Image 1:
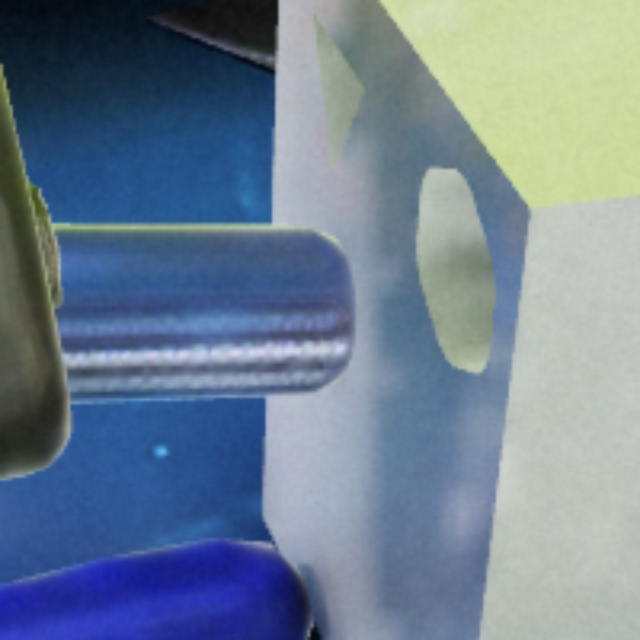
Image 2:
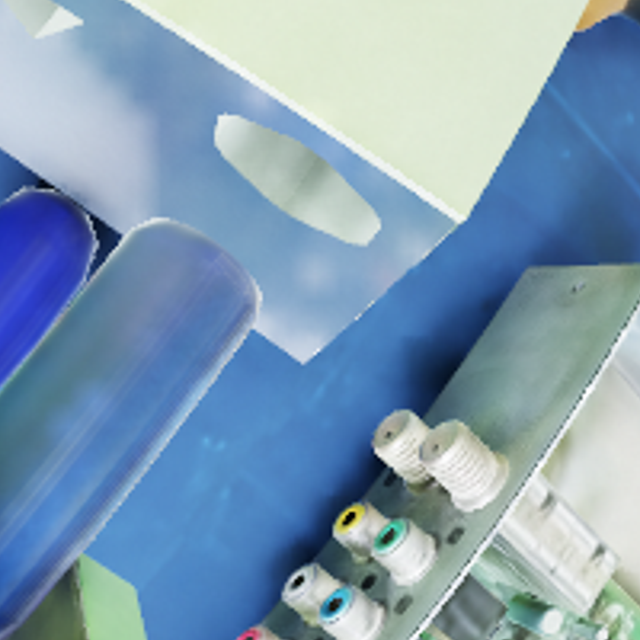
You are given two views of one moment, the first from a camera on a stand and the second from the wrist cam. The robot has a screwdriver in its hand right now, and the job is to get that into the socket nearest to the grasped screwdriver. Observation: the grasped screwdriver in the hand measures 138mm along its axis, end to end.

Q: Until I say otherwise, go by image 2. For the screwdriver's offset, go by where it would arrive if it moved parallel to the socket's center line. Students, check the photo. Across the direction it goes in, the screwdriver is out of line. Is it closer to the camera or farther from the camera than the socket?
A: Farther
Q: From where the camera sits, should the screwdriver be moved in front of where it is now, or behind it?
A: in front
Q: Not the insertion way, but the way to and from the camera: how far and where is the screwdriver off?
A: 5 mm too far from the camera
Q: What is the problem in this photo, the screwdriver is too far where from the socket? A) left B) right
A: A
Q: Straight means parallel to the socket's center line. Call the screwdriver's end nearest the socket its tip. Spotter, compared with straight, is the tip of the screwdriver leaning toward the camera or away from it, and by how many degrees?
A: Away from the camera, 8°
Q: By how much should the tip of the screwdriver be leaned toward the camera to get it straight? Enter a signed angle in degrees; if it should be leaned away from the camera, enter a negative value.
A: 8°
